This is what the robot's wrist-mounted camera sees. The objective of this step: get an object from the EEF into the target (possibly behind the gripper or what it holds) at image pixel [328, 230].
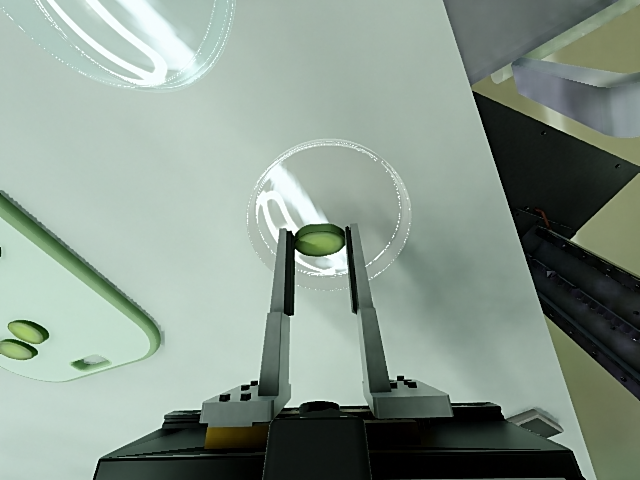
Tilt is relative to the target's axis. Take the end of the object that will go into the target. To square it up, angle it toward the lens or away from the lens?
Away from the lens

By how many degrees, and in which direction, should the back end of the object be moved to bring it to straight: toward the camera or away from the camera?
28°, toward the camera

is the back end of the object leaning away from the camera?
yes

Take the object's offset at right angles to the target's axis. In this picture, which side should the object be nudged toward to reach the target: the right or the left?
It should be nudged toward the right.

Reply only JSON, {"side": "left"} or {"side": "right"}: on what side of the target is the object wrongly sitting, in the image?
{"side": "left"}
